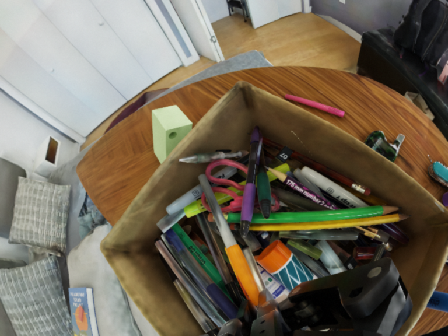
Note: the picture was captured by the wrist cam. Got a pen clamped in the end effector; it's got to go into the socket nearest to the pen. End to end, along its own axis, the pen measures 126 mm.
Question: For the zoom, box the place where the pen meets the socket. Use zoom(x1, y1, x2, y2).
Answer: zoom(140, 110, 250, 220)
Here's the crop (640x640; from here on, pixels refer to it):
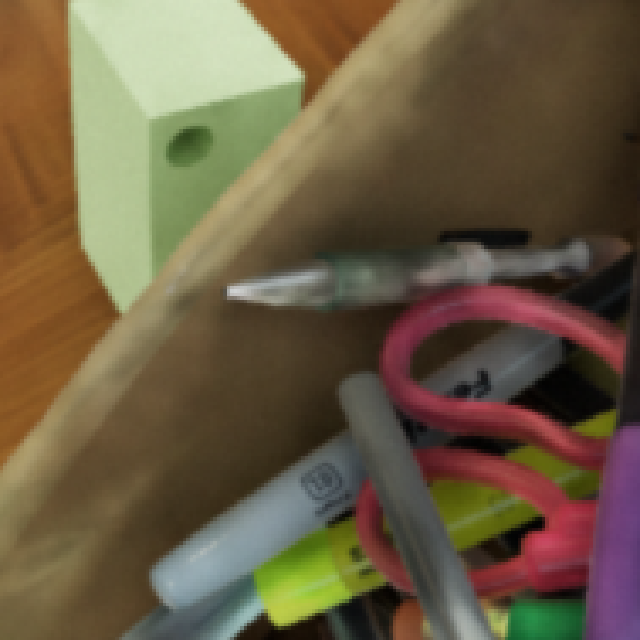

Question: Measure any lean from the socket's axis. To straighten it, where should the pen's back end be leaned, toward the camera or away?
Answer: It should be leaned away from the camera.

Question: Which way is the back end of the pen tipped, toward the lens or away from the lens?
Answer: Toward the lens

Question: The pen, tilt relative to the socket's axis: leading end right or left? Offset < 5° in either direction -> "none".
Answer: Right
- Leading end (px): [358, 386]
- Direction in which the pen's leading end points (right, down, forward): [-0.37, -0.74, 0.56]
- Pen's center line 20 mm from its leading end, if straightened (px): [423, 472]
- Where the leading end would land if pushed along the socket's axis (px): [193, 158]
